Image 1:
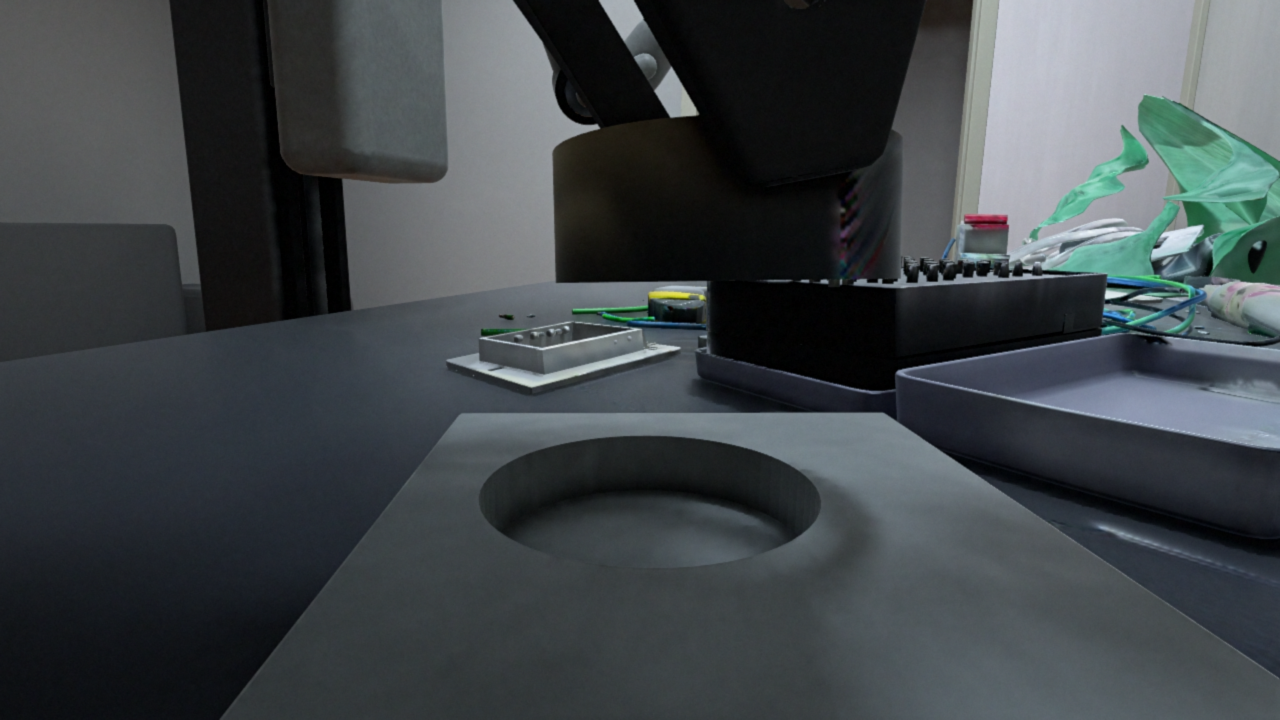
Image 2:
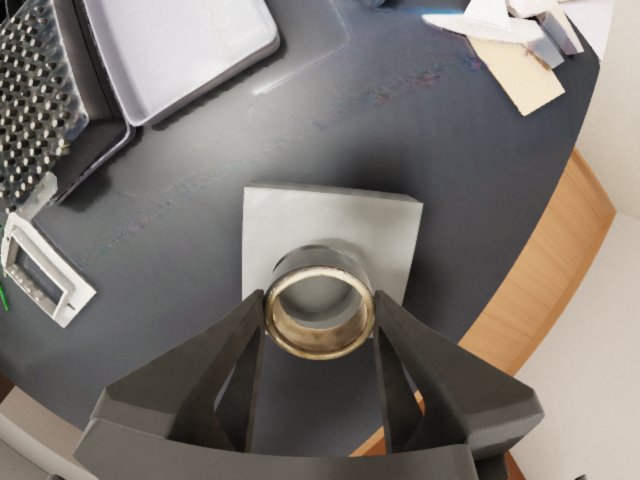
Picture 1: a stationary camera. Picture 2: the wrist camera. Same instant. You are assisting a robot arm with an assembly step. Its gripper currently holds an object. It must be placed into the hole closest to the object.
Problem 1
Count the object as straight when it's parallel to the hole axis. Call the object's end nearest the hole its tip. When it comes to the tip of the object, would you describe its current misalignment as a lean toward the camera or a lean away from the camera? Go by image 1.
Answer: Toward
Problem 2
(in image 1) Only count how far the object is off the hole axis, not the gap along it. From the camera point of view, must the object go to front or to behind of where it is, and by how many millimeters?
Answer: To front, 1.9 mm
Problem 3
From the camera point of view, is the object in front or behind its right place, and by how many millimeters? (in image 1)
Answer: Behind, 1.9 mm
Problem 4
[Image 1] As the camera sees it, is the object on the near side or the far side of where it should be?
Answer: the far side
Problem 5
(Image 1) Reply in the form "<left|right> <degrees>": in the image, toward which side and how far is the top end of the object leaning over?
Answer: left 2
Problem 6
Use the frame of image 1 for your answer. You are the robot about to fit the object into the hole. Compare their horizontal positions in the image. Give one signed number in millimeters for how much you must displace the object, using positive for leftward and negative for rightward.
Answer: +9.5 mm
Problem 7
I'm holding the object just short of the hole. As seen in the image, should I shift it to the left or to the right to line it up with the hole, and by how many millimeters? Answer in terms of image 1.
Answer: To the left, 9.5 mm
